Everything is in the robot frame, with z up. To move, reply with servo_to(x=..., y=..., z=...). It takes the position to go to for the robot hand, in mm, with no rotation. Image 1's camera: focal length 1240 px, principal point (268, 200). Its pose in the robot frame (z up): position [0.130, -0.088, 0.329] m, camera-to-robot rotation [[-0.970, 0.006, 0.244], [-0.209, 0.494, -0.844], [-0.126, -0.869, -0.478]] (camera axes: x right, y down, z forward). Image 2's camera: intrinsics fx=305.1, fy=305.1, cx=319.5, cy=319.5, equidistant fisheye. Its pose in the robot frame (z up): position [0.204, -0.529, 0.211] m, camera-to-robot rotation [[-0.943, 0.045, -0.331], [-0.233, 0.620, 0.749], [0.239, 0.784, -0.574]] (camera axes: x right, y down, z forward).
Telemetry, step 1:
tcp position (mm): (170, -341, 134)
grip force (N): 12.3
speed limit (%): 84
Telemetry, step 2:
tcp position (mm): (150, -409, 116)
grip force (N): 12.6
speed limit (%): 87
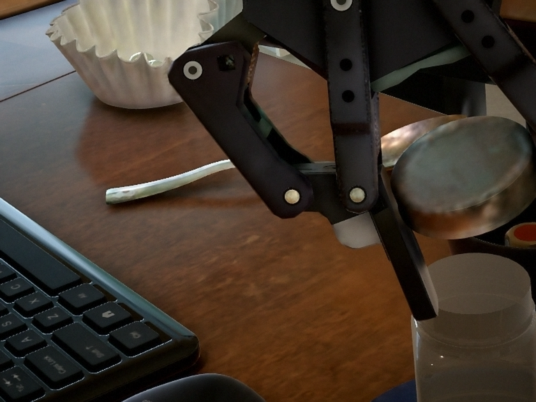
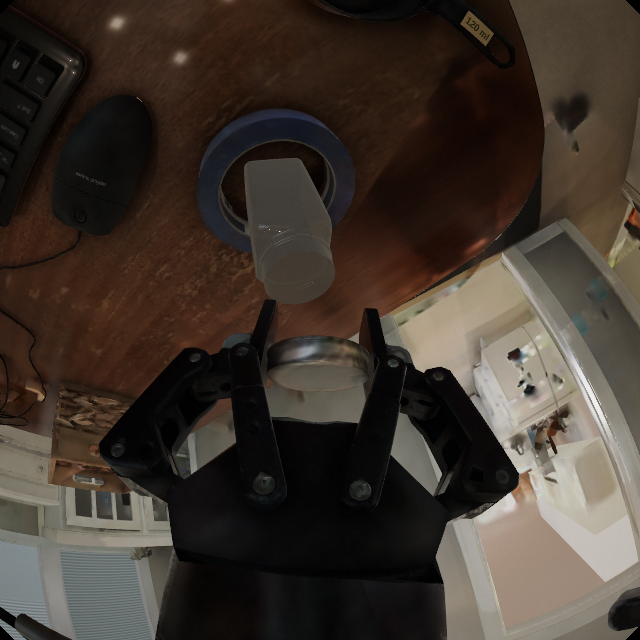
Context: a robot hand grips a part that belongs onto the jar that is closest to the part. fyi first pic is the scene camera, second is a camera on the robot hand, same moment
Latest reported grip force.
12.6 N

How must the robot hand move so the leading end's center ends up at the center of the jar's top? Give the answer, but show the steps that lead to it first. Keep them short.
Now at (150, -409, 116)
Move by (2, -9, -39)
x: 150 + 2 = 152
y: -409 - 9 = -418
z: 116 - 39 = 77
Answer: servo_to(x=152, y=-418, z=77)

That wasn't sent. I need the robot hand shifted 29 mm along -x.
servo_to(x=121, y=-409, z=116)
